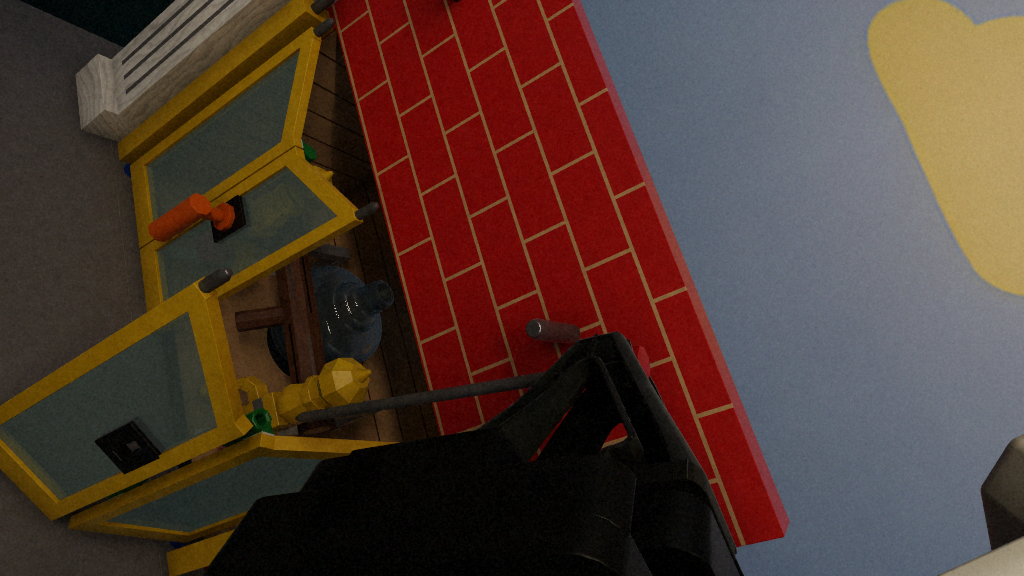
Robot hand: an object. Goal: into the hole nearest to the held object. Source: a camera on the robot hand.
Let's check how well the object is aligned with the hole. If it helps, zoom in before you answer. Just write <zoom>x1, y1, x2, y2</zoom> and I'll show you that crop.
<zoom>250, 370, 370, 490</zoom>
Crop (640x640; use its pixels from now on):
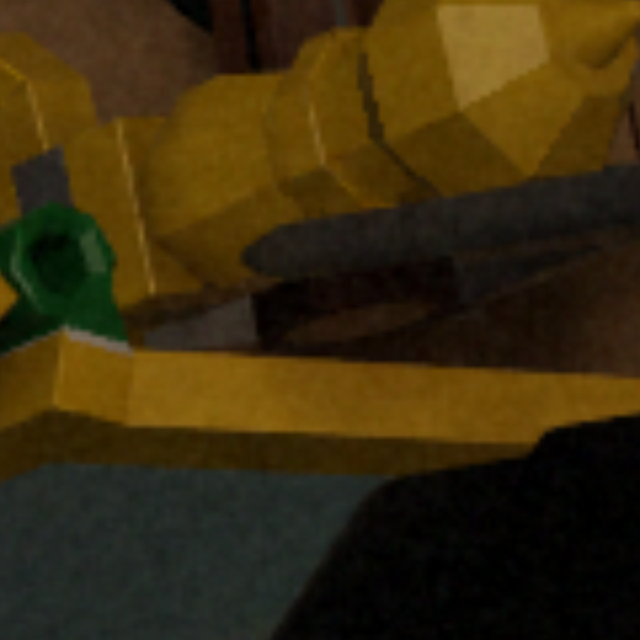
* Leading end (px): (248, 257)
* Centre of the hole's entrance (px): (66, 261)
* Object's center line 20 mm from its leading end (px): (449, 225)
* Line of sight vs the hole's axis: 42°
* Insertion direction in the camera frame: [-0.83, 0.38, 0.40]
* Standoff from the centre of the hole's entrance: 16 mm
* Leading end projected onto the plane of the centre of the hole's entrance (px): (100, 321)
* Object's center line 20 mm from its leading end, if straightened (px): (448, 172)
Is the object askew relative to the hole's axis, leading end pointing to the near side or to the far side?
Far side
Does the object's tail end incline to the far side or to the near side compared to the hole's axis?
Near side
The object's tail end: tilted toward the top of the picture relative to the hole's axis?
No
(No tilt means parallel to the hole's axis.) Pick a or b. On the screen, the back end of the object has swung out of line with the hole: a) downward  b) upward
a
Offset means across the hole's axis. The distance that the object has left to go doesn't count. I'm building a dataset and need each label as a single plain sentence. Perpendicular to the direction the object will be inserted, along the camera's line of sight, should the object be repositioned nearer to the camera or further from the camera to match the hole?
It should be repositioned nearer to the camera.
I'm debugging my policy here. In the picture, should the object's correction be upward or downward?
Upward
